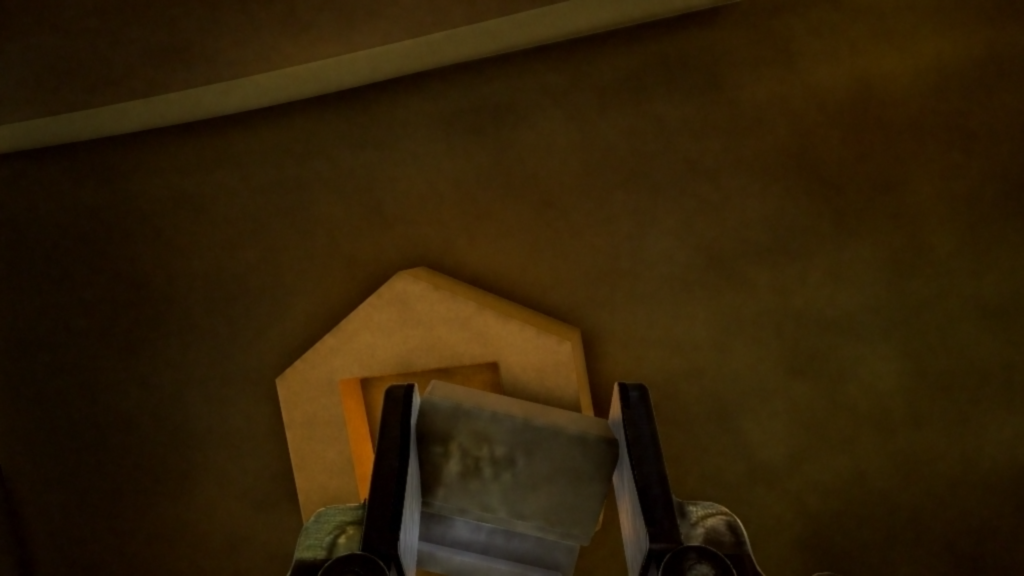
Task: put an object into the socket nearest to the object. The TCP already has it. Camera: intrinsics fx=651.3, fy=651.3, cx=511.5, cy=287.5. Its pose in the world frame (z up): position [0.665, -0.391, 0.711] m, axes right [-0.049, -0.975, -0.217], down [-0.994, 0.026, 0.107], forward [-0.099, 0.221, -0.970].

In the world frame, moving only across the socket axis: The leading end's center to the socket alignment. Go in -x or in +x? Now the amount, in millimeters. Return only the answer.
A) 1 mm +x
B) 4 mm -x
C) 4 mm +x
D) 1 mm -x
C
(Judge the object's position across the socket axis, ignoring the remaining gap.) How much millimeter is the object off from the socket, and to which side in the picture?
21 mm to the right
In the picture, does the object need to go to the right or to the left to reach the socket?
It needs to go to the left.
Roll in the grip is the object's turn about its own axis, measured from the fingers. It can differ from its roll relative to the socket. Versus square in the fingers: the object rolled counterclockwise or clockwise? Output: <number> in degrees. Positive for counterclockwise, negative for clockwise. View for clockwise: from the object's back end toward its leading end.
-14
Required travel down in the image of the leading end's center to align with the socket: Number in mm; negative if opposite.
-2
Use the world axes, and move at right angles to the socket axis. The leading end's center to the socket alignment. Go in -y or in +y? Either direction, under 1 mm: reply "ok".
+y
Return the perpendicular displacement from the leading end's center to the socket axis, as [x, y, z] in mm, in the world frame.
[3.5, 21.1, 0.0]
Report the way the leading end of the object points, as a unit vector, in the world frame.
[-0.03, 0.23, -0.97]
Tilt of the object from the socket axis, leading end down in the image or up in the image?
Down
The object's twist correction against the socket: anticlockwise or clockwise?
The twist correction is anticlockwise.
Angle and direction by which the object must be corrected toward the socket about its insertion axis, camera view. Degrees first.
23° counterclockwise
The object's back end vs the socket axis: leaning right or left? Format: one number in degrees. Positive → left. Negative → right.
-13
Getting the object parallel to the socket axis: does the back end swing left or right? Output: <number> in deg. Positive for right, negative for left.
-13
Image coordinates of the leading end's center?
[500, 483]
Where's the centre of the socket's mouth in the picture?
[429, 451]
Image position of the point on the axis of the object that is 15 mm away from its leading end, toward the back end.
[499, 509]
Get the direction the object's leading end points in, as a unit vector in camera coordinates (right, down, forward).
[-0.01, -0.07, 1.00]
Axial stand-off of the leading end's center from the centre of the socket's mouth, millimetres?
10 mm
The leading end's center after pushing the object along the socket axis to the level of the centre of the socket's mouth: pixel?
[509, 467]
